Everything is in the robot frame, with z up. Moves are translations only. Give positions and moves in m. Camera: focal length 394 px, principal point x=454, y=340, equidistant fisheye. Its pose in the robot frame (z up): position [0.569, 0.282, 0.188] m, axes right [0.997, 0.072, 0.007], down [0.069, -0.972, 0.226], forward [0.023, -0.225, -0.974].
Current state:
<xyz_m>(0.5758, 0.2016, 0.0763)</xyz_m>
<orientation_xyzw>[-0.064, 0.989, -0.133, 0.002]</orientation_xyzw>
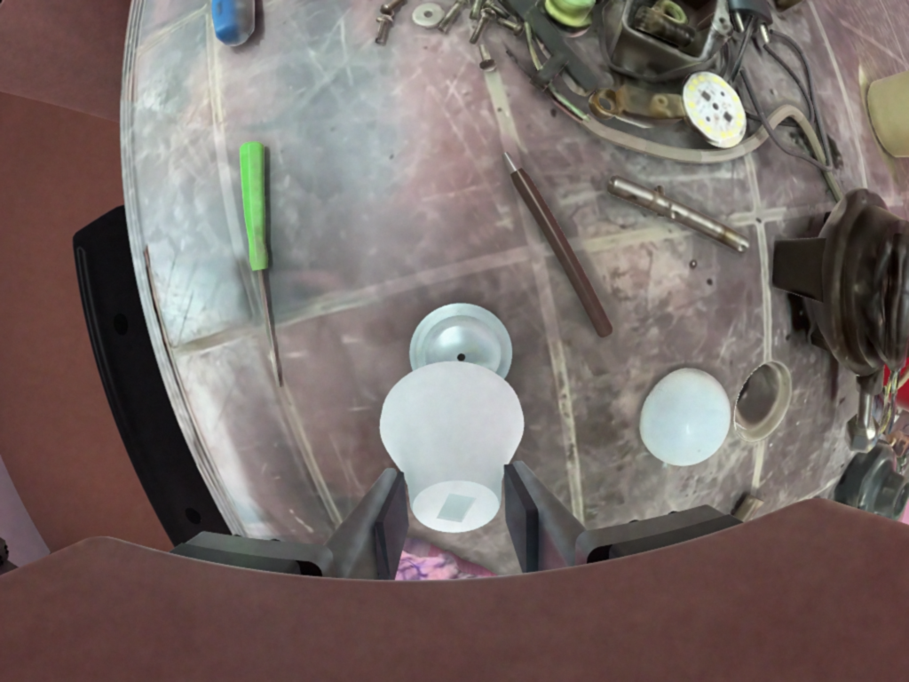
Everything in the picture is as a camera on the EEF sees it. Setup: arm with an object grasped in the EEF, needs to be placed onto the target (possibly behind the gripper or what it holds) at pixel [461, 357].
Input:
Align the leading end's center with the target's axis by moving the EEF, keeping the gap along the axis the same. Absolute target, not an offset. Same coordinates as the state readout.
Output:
(0.5791, 0.2201, 0.0763)
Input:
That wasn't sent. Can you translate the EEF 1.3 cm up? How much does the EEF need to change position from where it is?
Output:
(0.0000, 0.0000, 0.0130)
